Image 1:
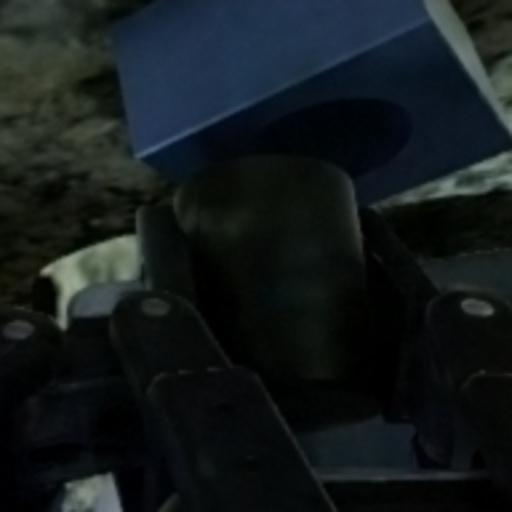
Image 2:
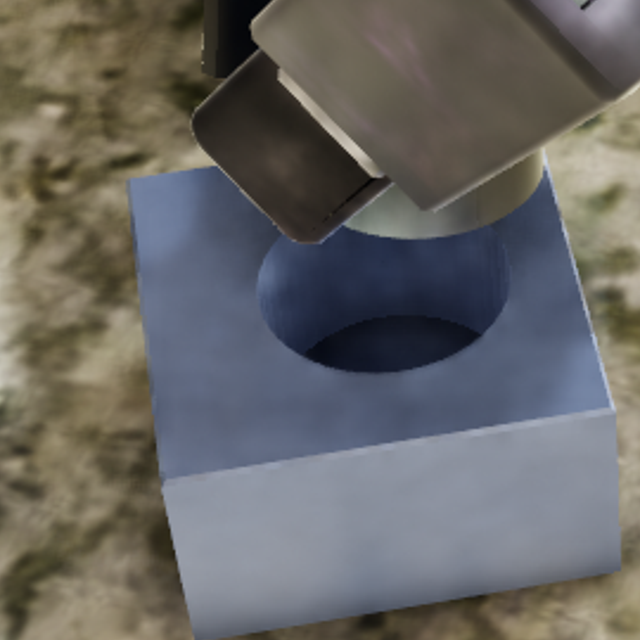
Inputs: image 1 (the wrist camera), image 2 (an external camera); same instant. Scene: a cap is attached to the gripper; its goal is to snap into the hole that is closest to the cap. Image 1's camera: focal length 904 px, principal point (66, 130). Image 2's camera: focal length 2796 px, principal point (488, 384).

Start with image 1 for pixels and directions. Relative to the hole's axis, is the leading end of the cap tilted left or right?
Right
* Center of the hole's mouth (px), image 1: (324, 148)
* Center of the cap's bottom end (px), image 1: (262, 197)
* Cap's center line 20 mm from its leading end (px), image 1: (273, 305)
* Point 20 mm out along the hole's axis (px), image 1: (356, 249)
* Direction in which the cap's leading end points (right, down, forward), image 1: [0.02, -0.86, 0.52]
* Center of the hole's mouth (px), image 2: (384, 279)
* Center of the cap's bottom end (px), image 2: (419, 164)
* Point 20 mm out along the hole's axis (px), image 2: (370, 159)
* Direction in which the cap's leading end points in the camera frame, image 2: [0.02, 0.77, 0.64]
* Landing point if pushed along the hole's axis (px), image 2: (424, 209)
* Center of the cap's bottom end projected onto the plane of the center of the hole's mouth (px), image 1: (252, 160)
